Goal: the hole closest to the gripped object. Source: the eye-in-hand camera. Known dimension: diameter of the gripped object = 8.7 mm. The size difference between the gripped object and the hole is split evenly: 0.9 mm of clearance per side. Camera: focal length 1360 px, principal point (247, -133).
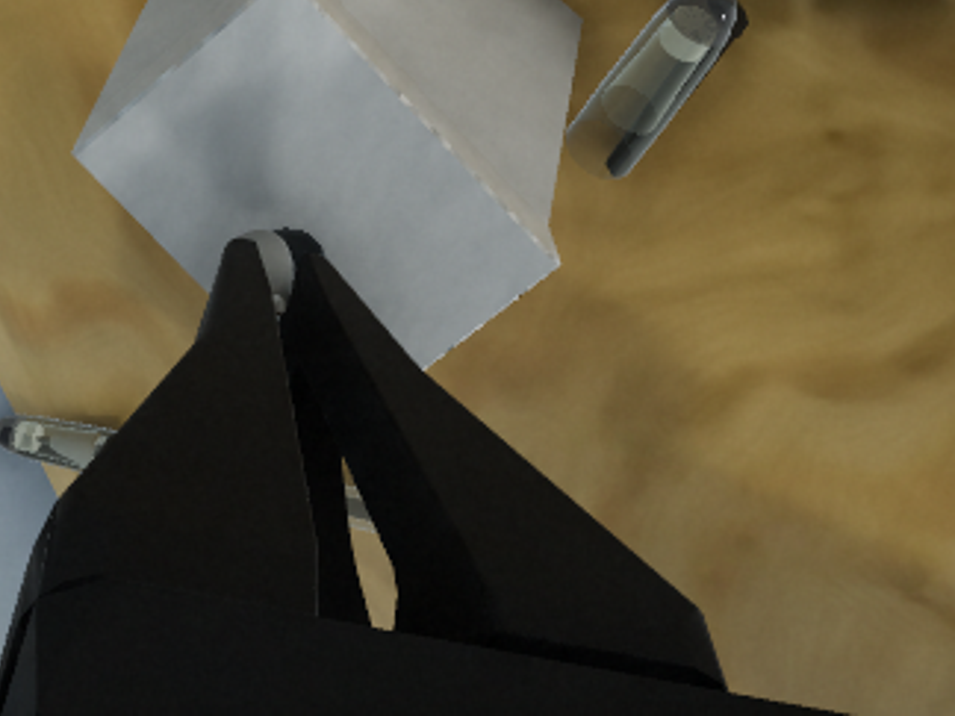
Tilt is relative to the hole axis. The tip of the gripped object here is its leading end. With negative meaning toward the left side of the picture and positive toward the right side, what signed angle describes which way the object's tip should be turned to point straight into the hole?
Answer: +11°
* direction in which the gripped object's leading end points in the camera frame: [-0.14, -0.08, 0.99]
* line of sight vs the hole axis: 28°
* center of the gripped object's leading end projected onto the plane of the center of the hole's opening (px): (260, 242)
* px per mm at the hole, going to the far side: 6.6

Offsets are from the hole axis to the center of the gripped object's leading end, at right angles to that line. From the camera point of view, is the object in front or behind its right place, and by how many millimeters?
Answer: In front, 2.7 mm

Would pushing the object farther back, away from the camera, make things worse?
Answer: No
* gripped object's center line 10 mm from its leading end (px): (269, 290)
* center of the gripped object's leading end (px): (258, 261)

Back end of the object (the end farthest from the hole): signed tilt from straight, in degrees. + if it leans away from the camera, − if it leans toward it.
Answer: -8°

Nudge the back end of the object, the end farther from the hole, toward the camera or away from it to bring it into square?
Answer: Away from it
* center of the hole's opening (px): (288, 263)
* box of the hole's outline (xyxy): [250, 228, 326, 298]
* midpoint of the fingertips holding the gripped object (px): (265, 285)
